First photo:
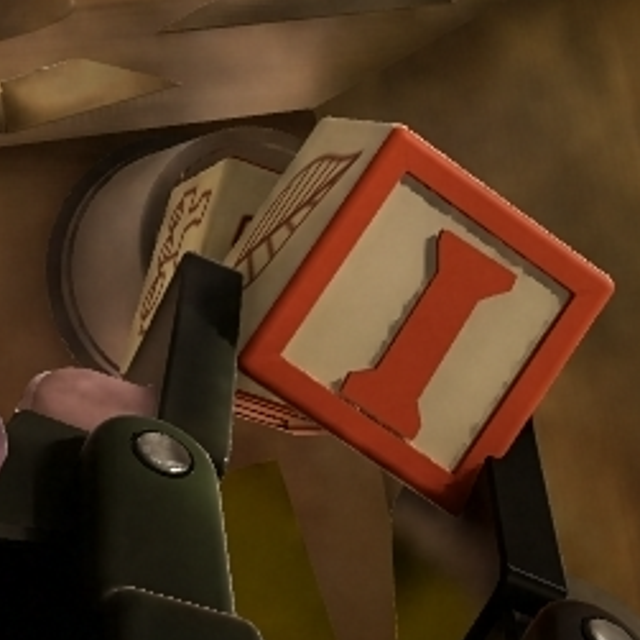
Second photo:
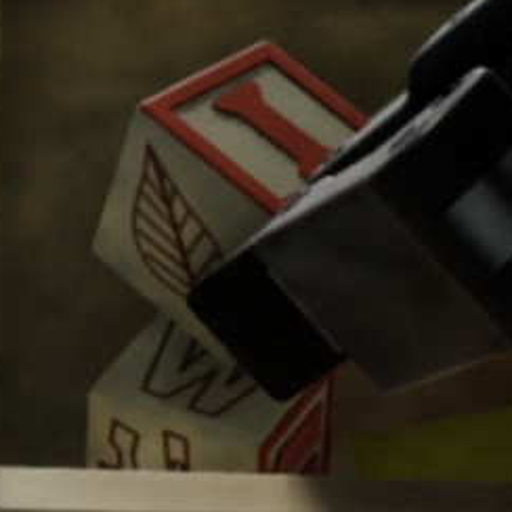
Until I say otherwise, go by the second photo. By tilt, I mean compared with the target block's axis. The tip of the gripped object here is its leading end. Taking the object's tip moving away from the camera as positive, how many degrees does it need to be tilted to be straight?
-7°
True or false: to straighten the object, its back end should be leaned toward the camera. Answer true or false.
false
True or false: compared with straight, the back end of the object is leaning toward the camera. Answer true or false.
true
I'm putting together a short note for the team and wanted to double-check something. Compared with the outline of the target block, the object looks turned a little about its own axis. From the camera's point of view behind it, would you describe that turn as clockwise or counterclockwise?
Clockwise
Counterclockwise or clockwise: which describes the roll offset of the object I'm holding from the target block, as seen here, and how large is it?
Clockwise, 16°.
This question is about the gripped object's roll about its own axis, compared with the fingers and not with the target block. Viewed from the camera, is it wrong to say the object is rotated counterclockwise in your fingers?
Yes
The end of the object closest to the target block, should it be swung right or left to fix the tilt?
It should be swung right.
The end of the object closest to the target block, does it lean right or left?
It leans left.
